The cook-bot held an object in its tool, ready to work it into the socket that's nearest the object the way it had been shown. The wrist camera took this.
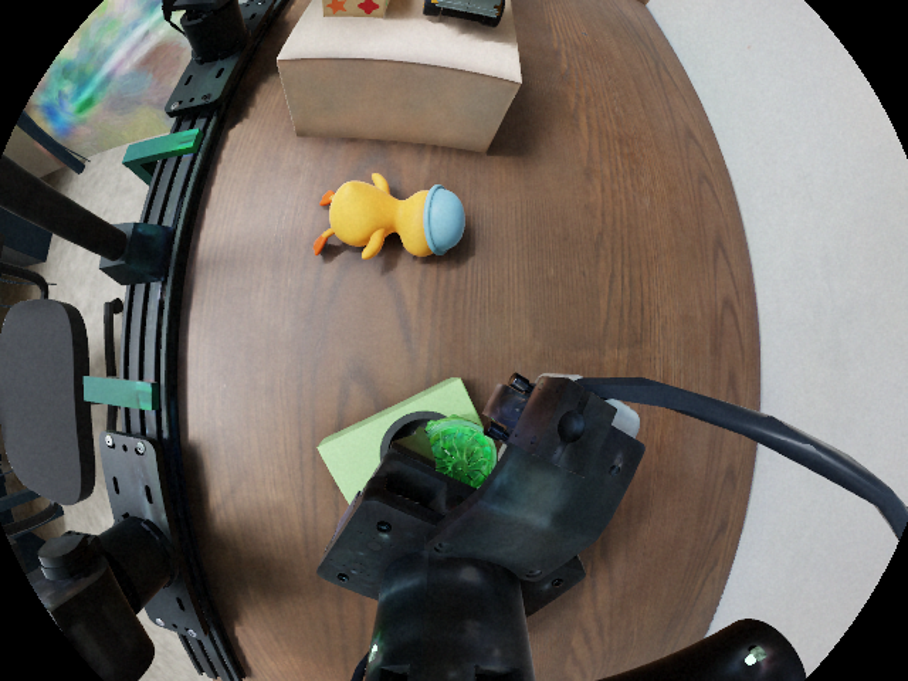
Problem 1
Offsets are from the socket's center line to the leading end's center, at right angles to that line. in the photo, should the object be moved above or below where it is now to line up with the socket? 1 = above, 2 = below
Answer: 2

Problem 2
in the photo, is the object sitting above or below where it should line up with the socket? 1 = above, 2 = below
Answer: 1

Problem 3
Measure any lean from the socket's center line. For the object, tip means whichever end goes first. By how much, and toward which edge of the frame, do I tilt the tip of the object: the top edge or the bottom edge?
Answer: 5° toward the bottom edge

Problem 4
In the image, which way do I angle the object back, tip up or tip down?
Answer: Tip down

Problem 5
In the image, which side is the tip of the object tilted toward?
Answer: Right

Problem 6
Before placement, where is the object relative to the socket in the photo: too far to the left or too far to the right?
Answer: It's too far to the right.
